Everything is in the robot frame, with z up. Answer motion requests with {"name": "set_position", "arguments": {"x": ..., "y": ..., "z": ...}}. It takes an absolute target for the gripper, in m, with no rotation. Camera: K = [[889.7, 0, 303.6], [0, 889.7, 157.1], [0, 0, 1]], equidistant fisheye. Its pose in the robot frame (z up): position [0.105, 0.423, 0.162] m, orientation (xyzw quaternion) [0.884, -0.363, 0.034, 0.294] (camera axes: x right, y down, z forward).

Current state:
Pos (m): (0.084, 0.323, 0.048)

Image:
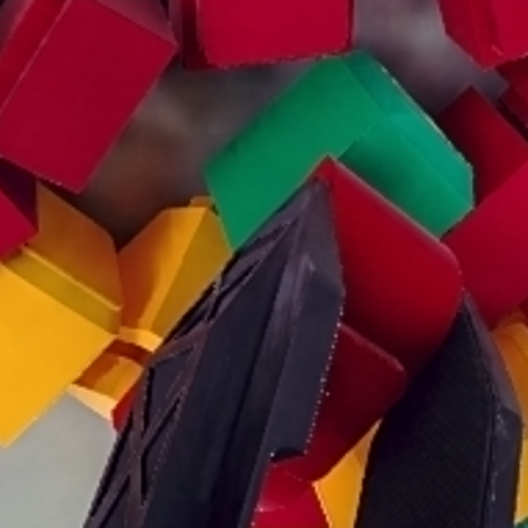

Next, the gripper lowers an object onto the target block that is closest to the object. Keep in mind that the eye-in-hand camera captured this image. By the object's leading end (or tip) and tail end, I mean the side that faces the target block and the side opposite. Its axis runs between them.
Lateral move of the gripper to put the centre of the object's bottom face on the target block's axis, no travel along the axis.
{"name": "set_position", "arguments": {"x": 0.107, "y": 0.320, "z": 0.048}}

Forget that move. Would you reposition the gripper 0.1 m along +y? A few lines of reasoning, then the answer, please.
Now at (0.084, 0.323, 0.048)
Move by (0.000, 0.100, 0.000)
x: 0.084 + 0.000 = 0.084
y: 0.323 + 0.100 = 0.423
z: 0.048 + 0.000 = 0.048
Answer: {"name": "set_position", "arguments": {"x": 0.084, "y": 0.423, "z": 0.048}}
